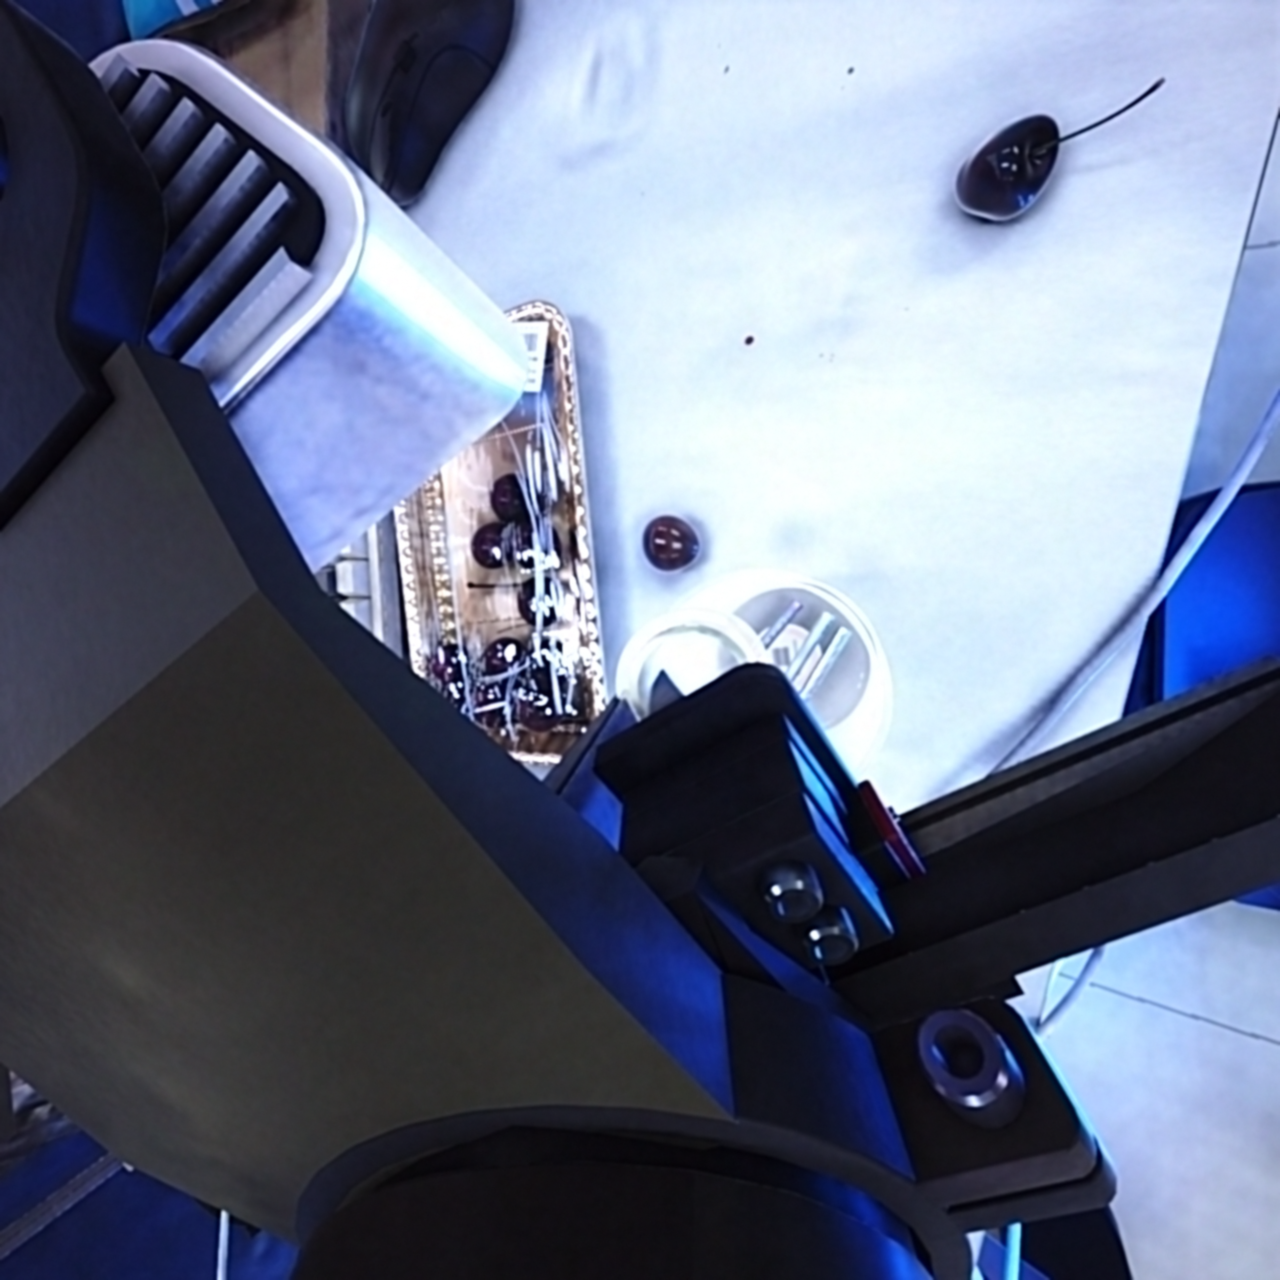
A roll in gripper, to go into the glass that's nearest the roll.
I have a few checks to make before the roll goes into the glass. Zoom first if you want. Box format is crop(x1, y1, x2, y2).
crop(470, 390, 1020, 940)
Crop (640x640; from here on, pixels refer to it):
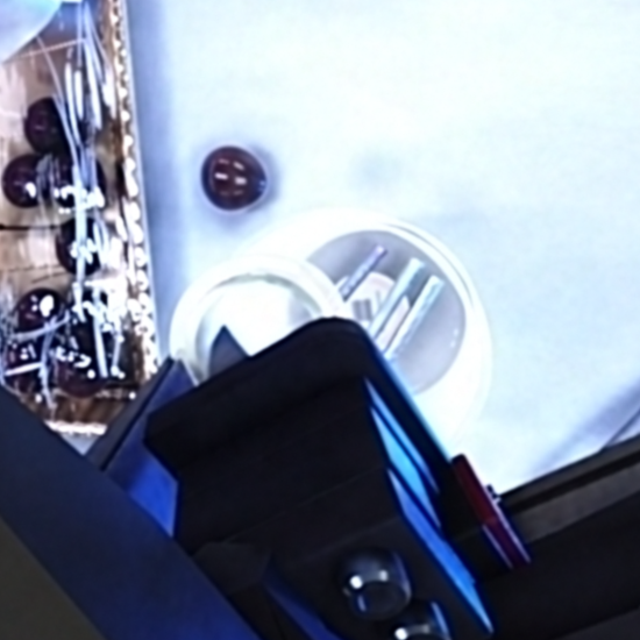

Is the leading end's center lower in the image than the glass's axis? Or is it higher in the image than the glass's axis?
Higher

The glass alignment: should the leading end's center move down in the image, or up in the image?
Down

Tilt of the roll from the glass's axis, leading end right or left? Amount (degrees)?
11 degrees left

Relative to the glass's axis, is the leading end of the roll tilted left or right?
Left

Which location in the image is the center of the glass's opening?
[327, 353]

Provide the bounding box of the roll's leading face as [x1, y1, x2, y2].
[188, 252, 350, 412]

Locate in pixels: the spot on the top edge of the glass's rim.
[330, 216]

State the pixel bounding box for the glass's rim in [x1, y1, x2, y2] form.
[203, 217, 477, 485]

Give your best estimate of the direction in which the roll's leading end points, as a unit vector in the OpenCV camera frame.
[0.24, -0.12, 0.96]

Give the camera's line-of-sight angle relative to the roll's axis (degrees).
13

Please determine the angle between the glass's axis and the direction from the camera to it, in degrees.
17

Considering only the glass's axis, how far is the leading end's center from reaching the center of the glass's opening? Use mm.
16.3 mm

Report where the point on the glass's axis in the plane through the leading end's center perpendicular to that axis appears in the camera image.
[312, 365]

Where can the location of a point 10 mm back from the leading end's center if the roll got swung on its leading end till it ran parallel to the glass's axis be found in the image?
[253, 339]

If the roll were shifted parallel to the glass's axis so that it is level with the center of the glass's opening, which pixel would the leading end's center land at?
[285, 324]
